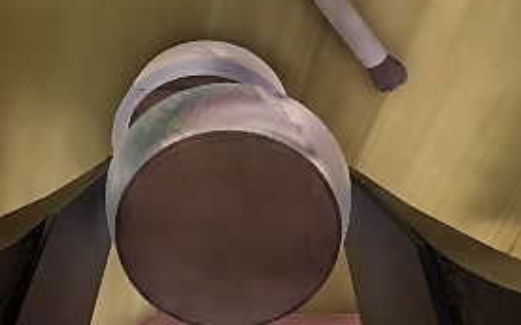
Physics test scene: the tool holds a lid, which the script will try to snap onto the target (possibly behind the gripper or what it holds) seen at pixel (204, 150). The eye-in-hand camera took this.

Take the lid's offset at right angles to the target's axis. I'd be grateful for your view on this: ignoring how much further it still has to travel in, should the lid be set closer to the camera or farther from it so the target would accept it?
farther
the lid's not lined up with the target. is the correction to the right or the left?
to the left
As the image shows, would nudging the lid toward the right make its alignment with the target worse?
Yes
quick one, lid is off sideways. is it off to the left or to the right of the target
to the right
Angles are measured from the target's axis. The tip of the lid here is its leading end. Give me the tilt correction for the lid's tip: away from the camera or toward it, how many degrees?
Toward the camera, 7.1°
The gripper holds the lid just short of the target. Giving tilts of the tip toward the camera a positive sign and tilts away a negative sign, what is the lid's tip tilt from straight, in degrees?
-7.1°
